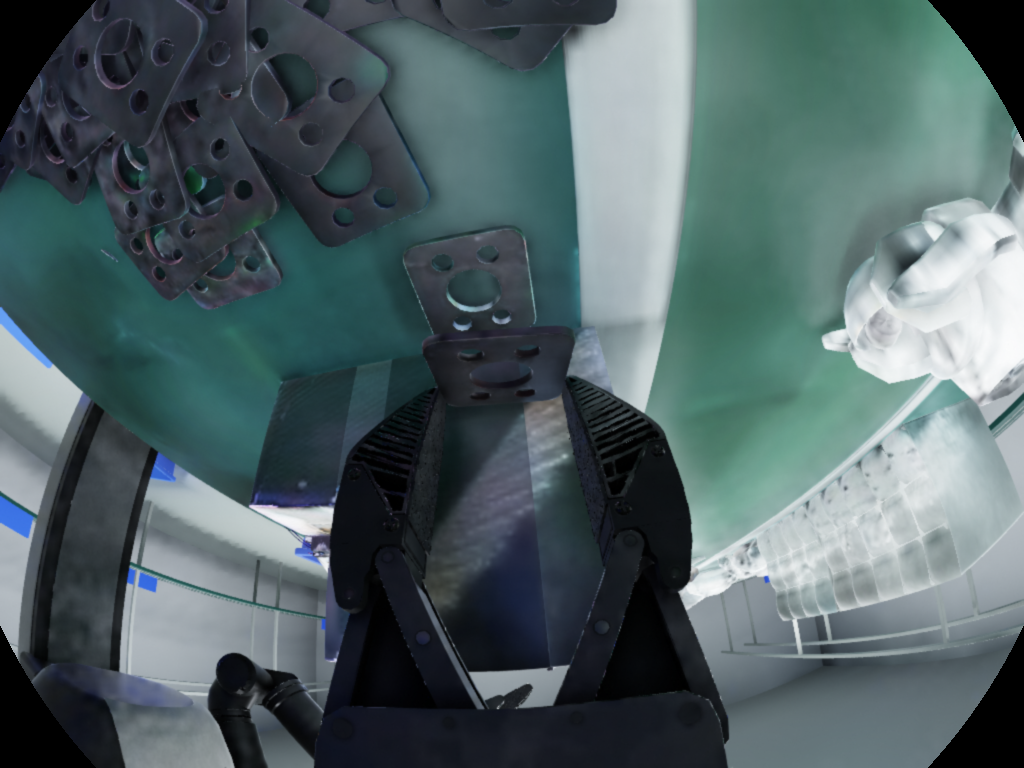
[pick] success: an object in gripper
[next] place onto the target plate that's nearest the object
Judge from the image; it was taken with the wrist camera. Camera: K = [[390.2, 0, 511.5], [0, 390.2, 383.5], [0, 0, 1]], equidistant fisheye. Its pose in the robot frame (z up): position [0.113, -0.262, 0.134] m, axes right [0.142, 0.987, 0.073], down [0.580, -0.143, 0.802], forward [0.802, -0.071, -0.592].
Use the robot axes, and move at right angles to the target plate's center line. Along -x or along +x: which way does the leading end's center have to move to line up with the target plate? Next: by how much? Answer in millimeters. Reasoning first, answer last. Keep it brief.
Move right ≈ -9.7 mm, along [0.16, 0.99, 0.00]
Move farther from the camera ≈ -5.0 mm, along [0.99, -0.16, 0.00]
x: -9.7 × 0.16 + -5.0 × 0.99 = -6.5 mm
So: 6.5 mm -x

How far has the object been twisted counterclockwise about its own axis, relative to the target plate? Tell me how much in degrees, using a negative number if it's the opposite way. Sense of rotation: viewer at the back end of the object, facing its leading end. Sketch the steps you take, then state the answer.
Across its leading end, its midline runs from [434, 374] to [567, 365]
Matched to the target plate, that would run from [436, 377] to [567, 361]
So it's rolled about 7° clockwise
So: -7

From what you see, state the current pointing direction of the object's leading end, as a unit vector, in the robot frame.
[-0.22, 0.03, -0.98]

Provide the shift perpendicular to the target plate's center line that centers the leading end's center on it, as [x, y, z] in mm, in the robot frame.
[-6.5, -8.7, 0.0]

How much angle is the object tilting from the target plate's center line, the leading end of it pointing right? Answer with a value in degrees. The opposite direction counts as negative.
0

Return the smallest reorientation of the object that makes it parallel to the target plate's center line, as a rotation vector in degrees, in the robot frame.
[-2, -12, 0]

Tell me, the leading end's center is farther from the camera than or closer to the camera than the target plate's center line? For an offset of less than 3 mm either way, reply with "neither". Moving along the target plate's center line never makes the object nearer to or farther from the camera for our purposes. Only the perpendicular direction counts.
farther

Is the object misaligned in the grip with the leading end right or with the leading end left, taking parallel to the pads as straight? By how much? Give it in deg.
Unclear from this view: somewhere between 4° left and 26° right. I'd look again from closer, or from another side.

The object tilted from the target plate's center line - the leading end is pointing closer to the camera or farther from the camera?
closer

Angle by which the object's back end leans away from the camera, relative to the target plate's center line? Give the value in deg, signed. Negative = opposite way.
13

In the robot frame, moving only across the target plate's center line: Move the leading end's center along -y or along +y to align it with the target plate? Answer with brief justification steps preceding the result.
Move right ≈ -9.7 mm, along [0.16, 0.99, 0.00]
Move farther from the camera ≈ -5.0 mm, along [0.99, -0.16, 0.00]
y: -9.7 × 0.99 + -5.0 × -0.16 = -8.8 mm
So: -y

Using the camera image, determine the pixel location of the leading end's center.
[500, 369]

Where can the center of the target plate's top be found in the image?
[474, 291]

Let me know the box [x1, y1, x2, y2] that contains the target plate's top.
[396, 225, 538, 344]

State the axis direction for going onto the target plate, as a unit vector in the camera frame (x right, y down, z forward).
[-0.07, -0.80, 0.59]

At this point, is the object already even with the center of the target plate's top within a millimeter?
no

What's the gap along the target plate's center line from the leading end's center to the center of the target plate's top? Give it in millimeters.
41.2 mm

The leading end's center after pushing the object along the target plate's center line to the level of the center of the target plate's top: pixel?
[495, 299]
